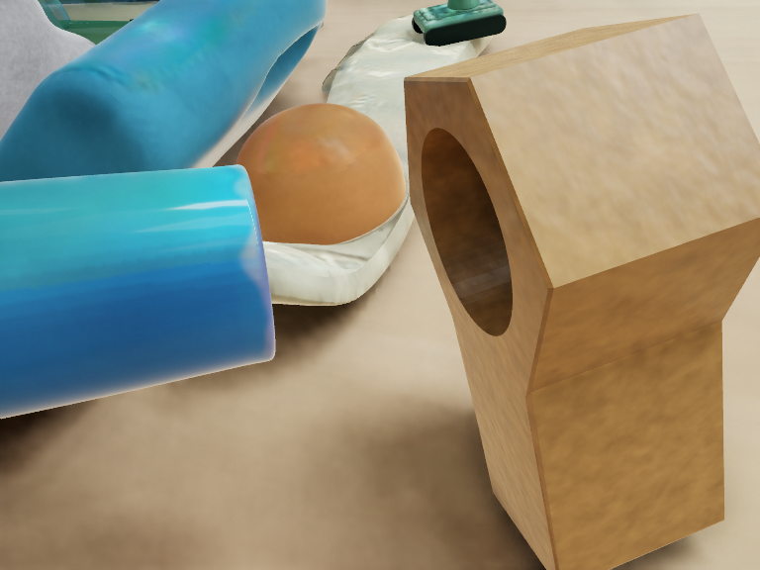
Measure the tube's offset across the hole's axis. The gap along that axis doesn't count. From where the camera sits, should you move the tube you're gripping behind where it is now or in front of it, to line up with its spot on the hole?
In front

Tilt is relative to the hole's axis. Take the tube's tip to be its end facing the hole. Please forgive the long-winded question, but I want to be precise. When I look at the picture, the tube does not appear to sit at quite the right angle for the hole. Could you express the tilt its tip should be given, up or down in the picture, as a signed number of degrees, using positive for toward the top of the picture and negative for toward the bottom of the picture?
+9°

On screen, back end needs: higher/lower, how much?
Lower, 9°

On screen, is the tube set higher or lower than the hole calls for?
higher

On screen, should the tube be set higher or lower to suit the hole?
lower

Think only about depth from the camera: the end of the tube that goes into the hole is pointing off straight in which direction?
Away from the camera

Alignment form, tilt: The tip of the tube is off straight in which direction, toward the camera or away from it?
The tip is off straight by 5° away from the camera.

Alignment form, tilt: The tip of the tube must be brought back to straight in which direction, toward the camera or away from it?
The tip must be brought back 5° toward the camera.
